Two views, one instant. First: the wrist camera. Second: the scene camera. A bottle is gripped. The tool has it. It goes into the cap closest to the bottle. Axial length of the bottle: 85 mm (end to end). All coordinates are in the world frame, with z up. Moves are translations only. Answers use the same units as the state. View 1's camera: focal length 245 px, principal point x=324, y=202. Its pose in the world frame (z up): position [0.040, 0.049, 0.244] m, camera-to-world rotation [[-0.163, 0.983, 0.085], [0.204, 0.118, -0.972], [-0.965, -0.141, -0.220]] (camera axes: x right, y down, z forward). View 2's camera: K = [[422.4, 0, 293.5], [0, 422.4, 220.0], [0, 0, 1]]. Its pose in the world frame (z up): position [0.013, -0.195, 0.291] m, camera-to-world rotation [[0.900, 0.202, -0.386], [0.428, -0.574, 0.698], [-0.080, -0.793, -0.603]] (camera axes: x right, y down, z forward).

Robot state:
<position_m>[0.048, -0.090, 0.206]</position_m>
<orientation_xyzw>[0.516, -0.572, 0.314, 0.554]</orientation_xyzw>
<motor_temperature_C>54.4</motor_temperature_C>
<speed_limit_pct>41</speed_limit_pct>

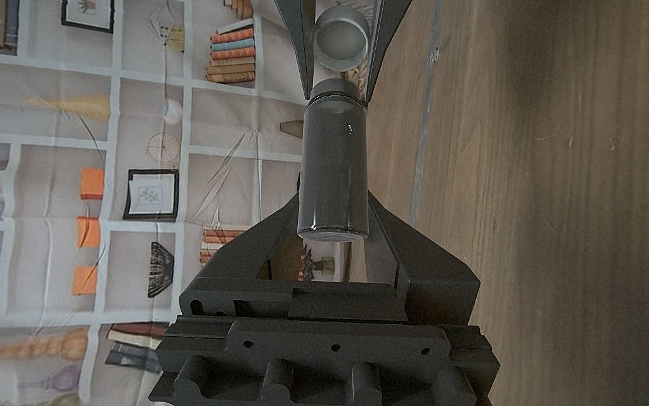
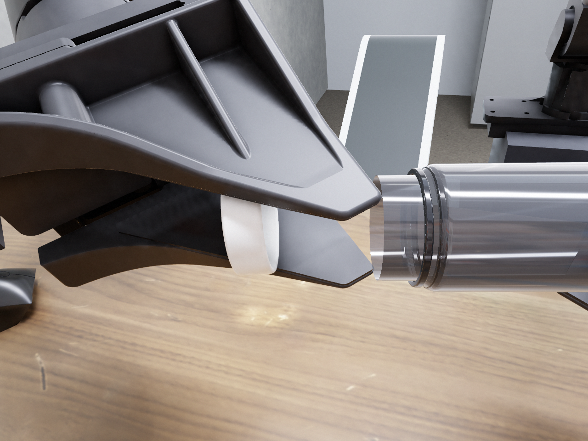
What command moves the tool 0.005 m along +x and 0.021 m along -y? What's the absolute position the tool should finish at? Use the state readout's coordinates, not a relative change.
[0.053, -0.111, 0.206]
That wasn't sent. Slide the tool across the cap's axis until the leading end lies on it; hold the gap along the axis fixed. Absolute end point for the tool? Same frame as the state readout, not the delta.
[0.045, -0.083, 0.208]
